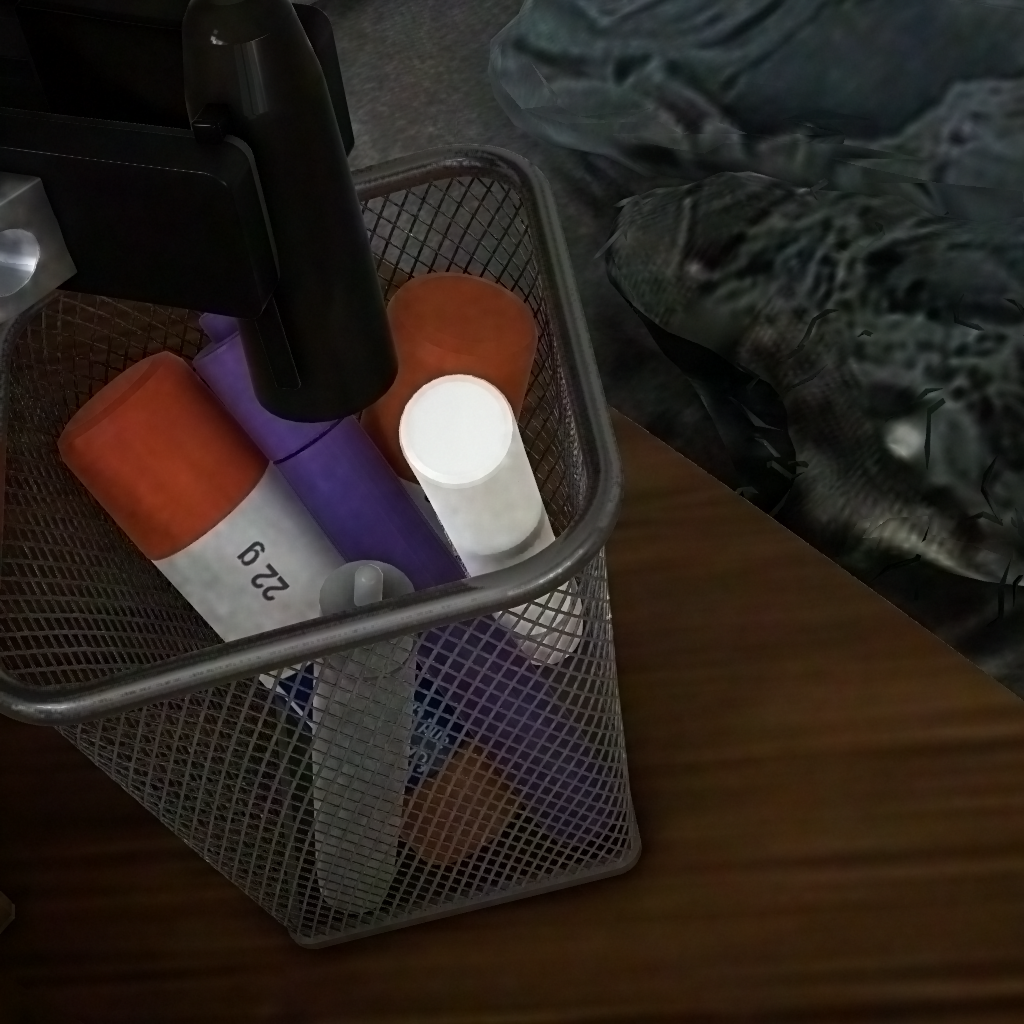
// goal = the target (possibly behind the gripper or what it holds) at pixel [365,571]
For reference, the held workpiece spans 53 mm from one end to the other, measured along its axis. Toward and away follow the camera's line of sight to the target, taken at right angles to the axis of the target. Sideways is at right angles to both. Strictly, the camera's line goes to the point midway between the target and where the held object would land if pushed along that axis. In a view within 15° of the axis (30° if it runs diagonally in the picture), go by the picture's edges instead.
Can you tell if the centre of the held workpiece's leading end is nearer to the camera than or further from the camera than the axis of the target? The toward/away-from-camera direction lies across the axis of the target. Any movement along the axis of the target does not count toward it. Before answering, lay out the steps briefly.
Leading end at (326, 376), target at (365, 571)
Gap along the axis ≈ 40.1 mm
Pushed straight on, it lands at (416, 571)
Its miss has a component of 22.4 px nearer to the camera
Scale that way ≈ 5.13 px/mm
Offset = 22.4 / 5.13 = 4.4 mm
Answer: nearer
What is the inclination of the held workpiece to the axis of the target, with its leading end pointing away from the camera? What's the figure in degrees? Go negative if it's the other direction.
-3
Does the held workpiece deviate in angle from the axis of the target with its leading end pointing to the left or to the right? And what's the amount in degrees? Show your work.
Leading end at (326, 376)
50 mm back along its center line: (235, 14)
If it were straight, that would be at (175, 49)
The difference has a component of 69.9 px to the right
At about 9.38 px/mm, that's 69.9 / 9.38 = 7.5 mm
Its back end leans asin(7.5 / 50) = 9° that way, so its leading end points to the left
Answer: 9° left
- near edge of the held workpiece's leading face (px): (348, 417)
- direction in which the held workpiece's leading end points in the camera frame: [0.13, 0.72, 0.68]
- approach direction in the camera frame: [0.25, 0.64, 0.73]
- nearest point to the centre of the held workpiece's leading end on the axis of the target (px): (269, 378)
